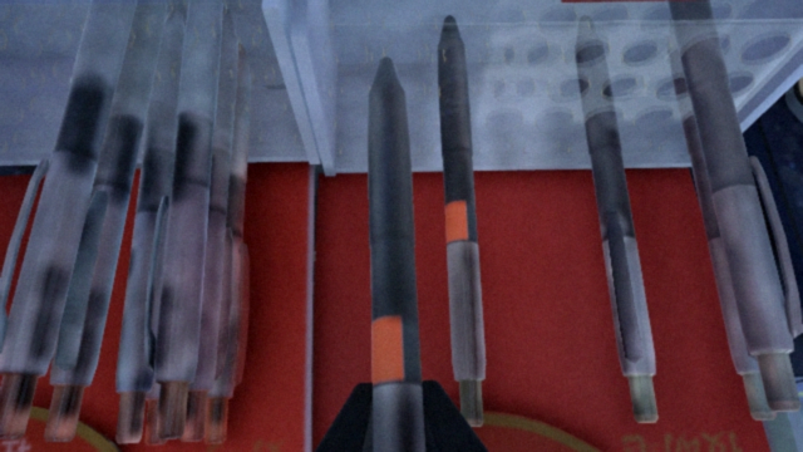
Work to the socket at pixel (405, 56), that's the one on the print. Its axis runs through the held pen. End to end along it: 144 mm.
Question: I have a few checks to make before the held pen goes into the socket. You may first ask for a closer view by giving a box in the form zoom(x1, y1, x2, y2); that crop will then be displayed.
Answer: zoom(300, 0, 500, 200)
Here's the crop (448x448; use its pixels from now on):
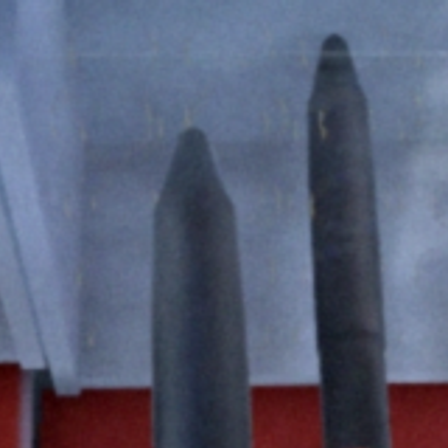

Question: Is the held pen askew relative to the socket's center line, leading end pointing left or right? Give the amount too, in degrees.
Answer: left, 1°

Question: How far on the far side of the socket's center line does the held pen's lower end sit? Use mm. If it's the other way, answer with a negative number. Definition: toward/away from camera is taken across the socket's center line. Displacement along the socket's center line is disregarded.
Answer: -2.8

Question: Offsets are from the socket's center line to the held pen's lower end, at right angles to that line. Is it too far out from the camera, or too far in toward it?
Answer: Too far in toward the camera, 2.8 mm.

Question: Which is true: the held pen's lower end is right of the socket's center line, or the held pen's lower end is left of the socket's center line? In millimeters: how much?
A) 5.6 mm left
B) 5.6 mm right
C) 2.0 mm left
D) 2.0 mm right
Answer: A

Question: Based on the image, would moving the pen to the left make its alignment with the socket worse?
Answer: Yes

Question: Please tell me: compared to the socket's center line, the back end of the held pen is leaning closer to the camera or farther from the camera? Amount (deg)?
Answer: closer, 5°
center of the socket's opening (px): (236, 126)
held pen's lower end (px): (192, 133)
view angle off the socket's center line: 49°
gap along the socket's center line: 3.4 mm
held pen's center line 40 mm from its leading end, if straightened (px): (197, 420)
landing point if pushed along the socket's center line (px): (191, 111)
